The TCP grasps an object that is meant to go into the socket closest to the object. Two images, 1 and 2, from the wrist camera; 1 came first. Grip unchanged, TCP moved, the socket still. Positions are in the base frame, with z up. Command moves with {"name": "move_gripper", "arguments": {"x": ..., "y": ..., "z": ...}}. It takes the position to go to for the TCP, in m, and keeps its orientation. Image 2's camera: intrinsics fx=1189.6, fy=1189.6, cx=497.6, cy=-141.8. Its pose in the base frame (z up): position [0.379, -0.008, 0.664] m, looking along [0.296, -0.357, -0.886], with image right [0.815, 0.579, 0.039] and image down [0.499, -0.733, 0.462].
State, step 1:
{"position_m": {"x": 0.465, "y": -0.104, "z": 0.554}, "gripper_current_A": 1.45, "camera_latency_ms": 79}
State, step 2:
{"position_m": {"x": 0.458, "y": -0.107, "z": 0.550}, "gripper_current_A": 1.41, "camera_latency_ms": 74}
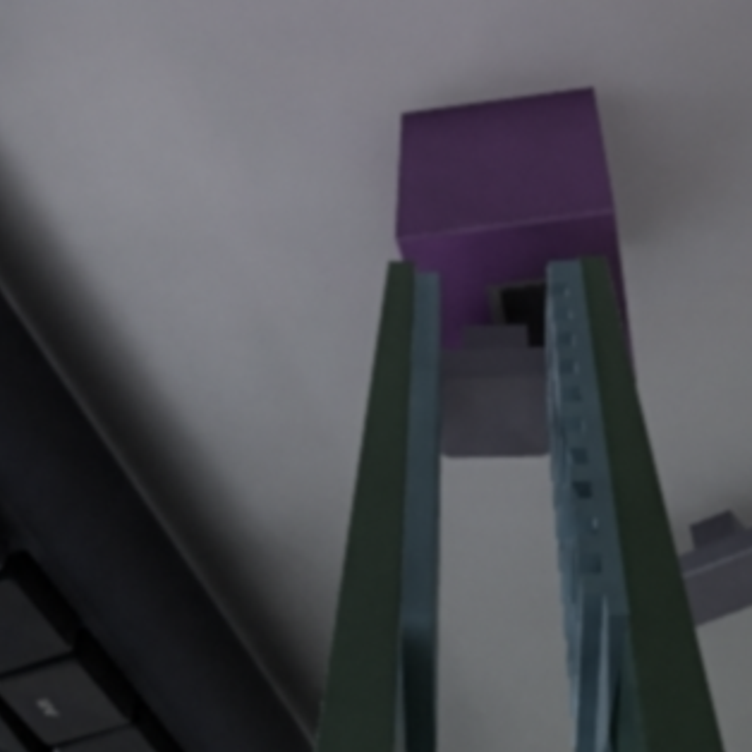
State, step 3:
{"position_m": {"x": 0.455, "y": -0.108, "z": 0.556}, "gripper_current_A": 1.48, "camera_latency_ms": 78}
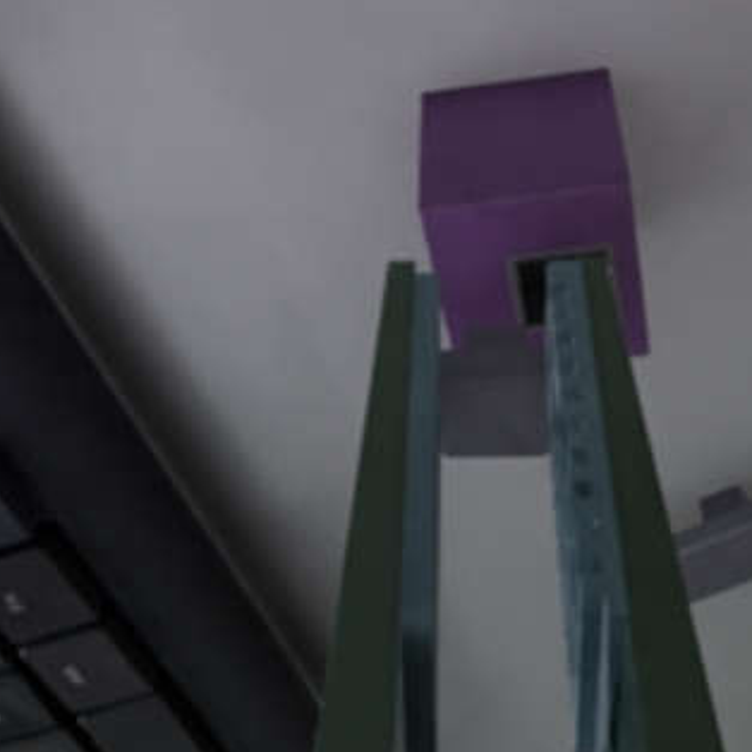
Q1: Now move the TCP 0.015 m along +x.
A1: {"name": "move_gripper", "arguments": {"x": 0.470, "y": -0.108, "z": 0.556}}
